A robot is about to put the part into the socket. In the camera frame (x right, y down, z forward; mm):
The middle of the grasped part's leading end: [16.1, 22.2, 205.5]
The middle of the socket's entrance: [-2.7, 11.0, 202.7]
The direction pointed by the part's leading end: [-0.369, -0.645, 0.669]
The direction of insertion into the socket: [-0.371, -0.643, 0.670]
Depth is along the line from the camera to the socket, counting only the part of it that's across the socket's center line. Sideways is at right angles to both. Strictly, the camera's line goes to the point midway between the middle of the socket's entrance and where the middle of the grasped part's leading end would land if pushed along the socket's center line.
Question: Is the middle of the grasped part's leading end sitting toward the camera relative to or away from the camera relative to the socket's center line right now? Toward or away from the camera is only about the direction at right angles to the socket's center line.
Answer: Away
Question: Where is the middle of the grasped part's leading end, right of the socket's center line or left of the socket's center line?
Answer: Right
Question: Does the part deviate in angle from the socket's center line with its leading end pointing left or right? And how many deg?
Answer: 0°
